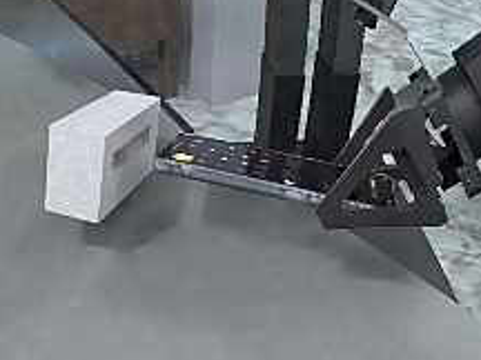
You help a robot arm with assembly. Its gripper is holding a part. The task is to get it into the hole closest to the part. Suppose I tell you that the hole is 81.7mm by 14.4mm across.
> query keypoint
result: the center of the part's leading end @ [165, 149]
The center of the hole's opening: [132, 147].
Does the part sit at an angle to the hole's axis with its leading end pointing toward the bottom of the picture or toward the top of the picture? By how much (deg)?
0°

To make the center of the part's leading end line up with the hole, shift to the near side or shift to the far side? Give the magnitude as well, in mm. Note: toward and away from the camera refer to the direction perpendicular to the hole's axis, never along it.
Can't tell exactly from this view: probably between 11 mm to the near side and 13 mm to the far side. A closer look or another angle would help.
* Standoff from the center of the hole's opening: 23 mm
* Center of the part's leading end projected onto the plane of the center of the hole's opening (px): [135, 143]
